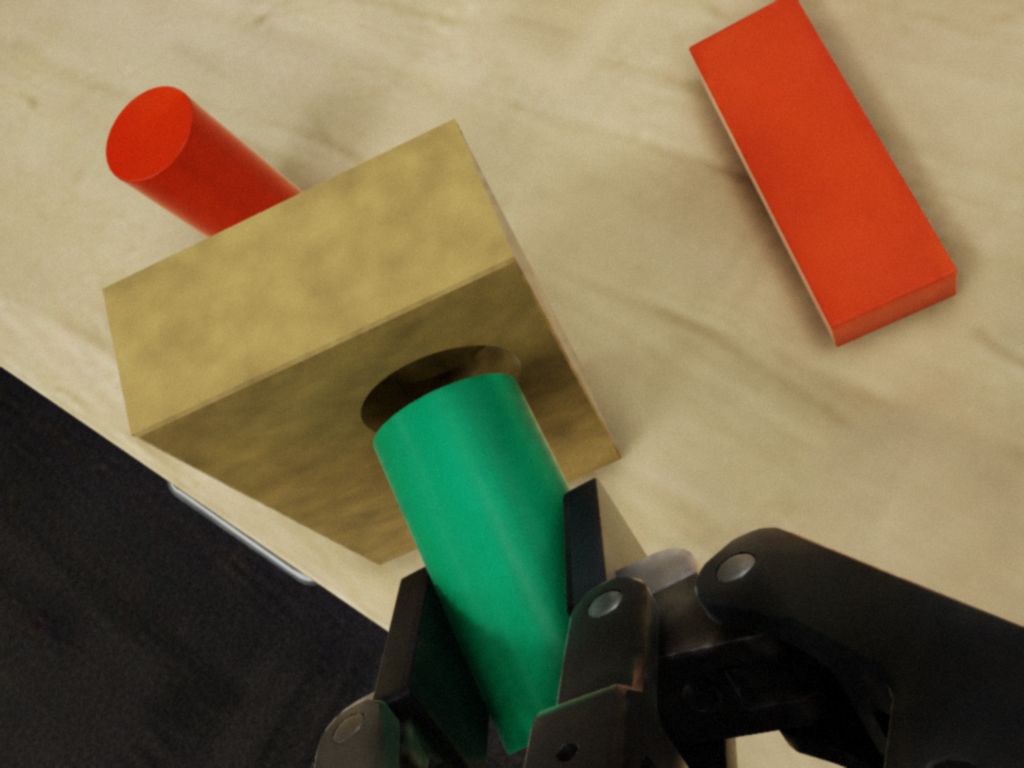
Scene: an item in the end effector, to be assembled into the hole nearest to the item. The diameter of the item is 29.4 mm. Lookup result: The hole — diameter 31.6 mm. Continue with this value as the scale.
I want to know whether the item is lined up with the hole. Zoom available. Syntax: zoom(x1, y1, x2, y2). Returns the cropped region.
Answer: zoom(210, 218, 760, 768)
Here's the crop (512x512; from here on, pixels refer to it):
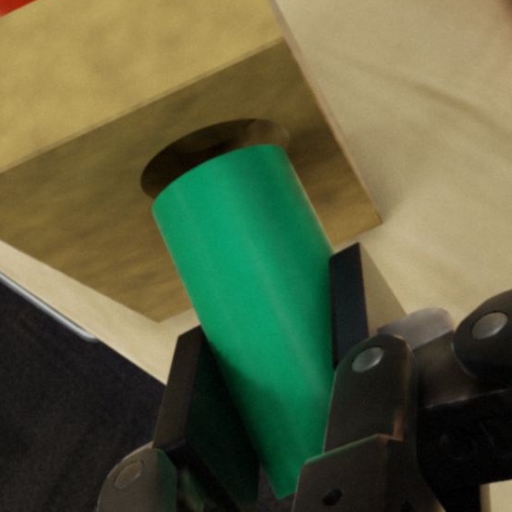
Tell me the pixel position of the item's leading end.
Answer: [219, 182]
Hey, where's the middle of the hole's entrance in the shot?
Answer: [216, 163]
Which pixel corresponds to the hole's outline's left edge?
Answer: [142, 189]
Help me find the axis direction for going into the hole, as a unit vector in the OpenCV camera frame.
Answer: [-0.33, -0.84, 0.43]
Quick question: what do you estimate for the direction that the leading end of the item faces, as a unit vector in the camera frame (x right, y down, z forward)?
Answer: [-0.42, -0.85, 0.32]
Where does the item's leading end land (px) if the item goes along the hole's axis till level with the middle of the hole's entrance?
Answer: [212, 164]
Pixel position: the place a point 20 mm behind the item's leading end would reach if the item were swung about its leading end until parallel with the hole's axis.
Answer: [250, 270]
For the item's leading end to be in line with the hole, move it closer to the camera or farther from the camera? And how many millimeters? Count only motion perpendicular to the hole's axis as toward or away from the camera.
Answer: 0.2 mm closer
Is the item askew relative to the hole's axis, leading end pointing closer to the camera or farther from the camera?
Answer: closer
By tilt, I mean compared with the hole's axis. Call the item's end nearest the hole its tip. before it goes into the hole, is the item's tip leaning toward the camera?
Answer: yes
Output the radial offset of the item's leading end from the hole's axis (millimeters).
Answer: 0.8
